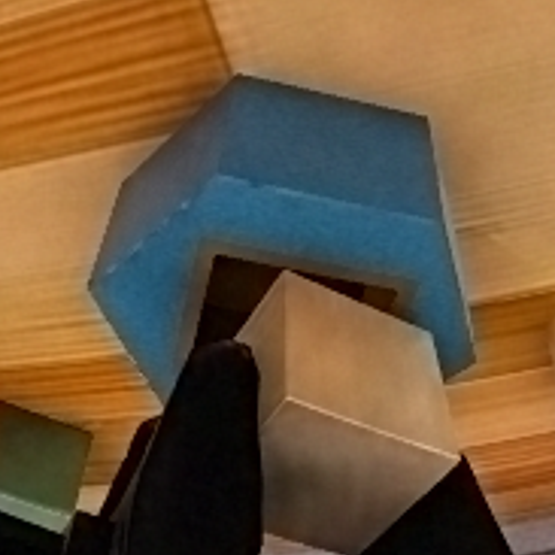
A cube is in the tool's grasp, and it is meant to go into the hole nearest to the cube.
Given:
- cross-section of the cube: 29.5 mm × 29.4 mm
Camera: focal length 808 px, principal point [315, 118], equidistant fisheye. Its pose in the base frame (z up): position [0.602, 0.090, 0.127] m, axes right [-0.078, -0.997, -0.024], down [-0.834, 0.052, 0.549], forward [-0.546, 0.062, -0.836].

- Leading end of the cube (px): [315, 357]
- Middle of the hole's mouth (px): [286, 333]
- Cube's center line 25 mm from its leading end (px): [322, 466]
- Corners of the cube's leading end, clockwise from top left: [284, 266], [432, 331], [342, 433], [203, 380]
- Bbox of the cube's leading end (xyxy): [203, 266, 432, 433]
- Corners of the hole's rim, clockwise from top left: [214, 253], [399, 290], [347, 398], [187, 369]
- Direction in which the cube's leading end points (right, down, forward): [-0.04, -0.43, 0.90]
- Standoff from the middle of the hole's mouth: 5 mm
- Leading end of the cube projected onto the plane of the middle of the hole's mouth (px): [316, 338]
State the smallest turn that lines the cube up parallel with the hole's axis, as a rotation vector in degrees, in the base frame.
[-4, -7, 0]
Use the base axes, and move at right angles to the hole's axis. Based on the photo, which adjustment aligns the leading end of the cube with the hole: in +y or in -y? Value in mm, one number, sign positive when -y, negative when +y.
-5
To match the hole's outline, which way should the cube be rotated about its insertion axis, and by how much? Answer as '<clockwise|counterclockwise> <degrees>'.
counterclockwise 17
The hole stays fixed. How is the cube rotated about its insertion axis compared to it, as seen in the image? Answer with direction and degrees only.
clockwise 17 degrees
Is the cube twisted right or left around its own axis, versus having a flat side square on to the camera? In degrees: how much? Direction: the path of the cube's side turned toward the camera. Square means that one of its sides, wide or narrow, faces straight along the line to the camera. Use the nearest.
Right, 33 deg
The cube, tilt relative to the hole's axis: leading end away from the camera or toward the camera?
Away
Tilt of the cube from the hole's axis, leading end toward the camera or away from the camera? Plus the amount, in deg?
Away, 8 deg
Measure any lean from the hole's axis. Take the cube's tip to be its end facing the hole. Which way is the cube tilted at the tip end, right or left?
Left
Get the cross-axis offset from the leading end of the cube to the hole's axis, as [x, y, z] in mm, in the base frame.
[1.6, 5.1, 0.0]
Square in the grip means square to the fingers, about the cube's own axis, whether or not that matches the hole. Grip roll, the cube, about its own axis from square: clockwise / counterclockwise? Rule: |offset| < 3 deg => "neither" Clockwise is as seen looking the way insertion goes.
neither
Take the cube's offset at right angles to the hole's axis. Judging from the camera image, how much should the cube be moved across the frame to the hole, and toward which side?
5 mm toward the left
